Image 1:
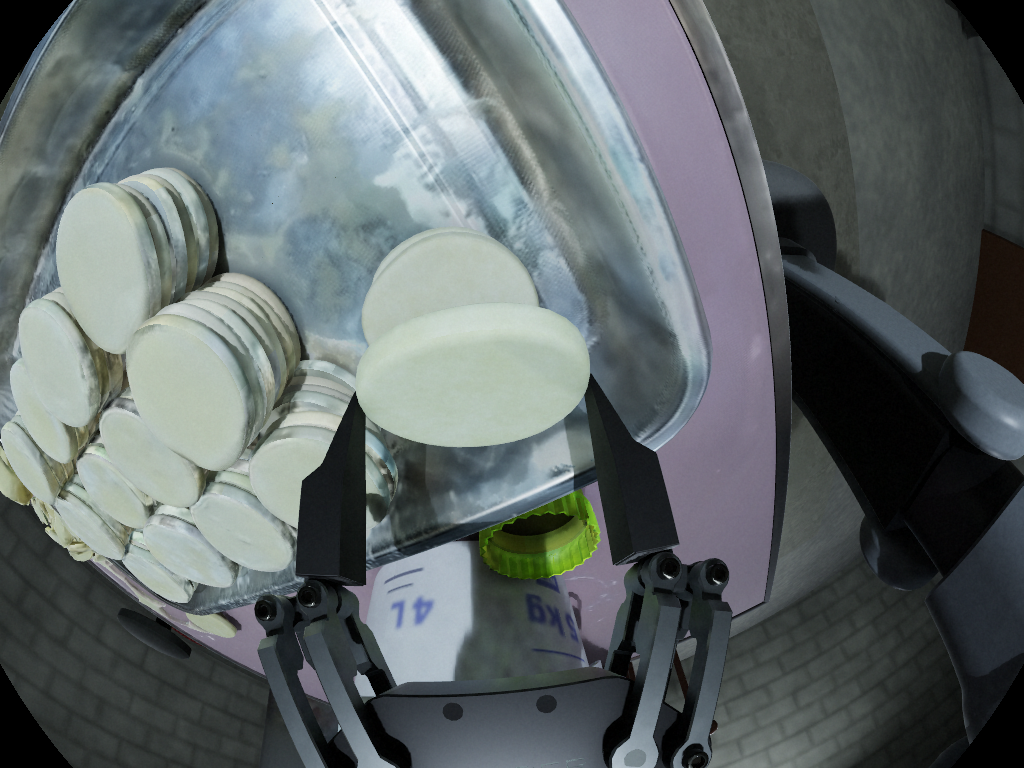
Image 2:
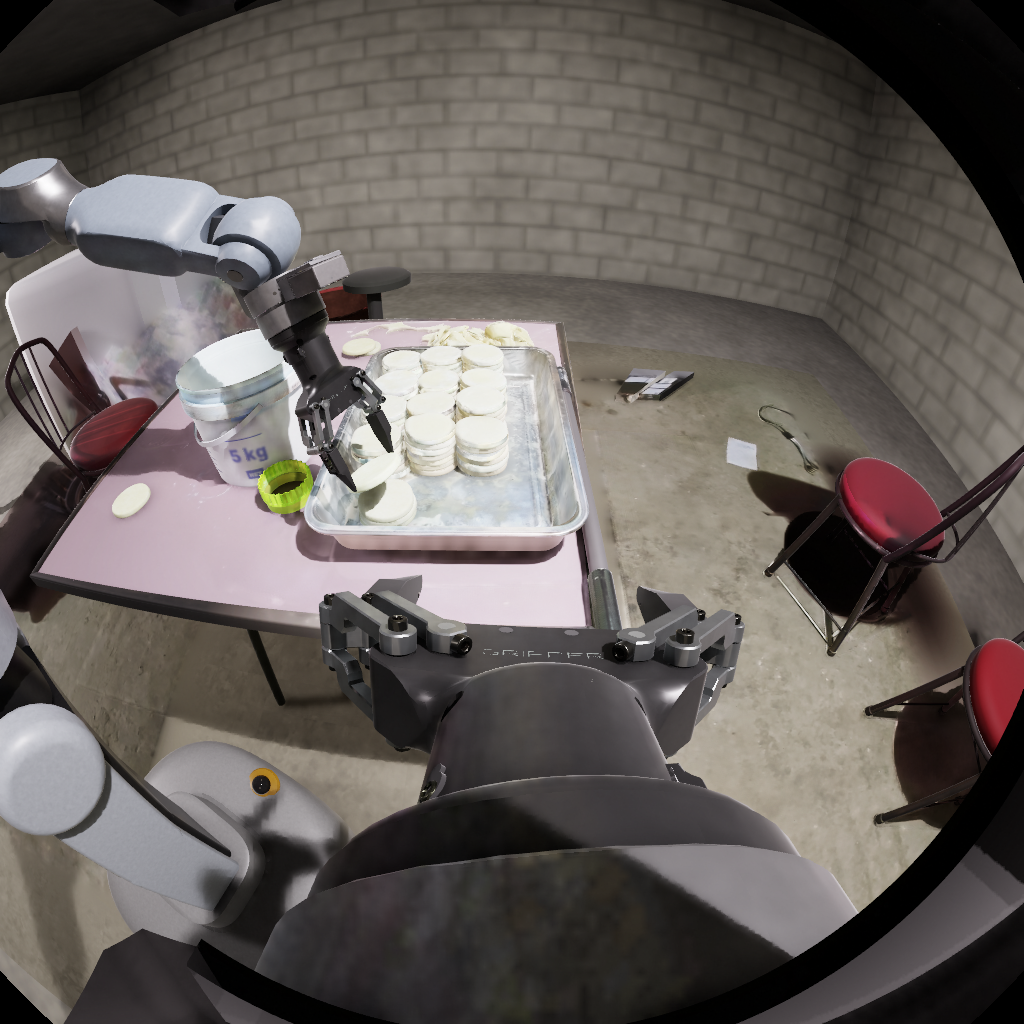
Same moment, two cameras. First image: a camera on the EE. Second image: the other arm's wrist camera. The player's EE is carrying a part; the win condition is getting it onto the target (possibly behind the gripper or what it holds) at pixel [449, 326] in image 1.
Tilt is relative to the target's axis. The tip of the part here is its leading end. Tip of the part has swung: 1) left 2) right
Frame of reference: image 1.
1
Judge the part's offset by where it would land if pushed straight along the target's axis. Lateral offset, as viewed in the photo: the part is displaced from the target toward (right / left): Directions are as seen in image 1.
Right
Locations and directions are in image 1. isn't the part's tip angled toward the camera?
yes
